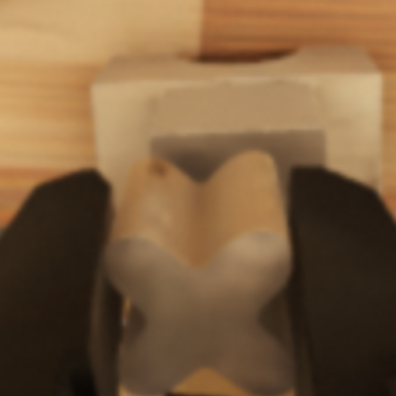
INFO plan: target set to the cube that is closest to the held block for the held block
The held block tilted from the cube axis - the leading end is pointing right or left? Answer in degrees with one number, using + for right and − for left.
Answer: -1
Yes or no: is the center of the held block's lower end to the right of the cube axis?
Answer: no
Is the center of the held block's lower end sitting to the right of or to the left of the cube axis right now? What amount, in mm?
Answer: left, 6 mm
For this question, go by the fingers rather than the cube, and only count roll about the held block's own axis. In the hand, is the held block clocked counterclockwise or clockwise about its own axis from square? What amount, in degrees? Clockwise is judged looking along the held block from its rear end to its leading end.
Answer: counterclockwise, 2°
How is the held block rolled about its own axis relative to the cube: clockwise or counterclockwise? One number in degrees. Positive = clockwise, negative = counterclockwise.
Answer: 0
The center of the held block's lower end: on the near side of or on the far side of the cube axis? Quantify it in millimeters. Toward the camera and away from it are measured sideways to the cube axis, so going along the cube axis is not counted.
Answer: near side, 2 mm
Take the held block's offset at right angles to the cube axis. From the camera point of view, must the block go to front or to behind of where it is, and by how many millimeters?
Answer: To behind, 2 mm
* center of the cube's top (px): (239, 209)
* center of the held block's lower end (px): (204, 223)
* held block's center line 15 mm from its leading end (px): (202, 269)
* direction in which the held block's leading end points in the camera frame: [0.09, -0.27, 0.96]
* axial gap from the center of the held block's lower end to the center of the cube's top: 10 mm
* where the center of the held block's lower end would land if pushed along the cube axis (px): (206, 199)
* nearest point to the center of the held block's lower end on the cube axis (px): (240, 234)
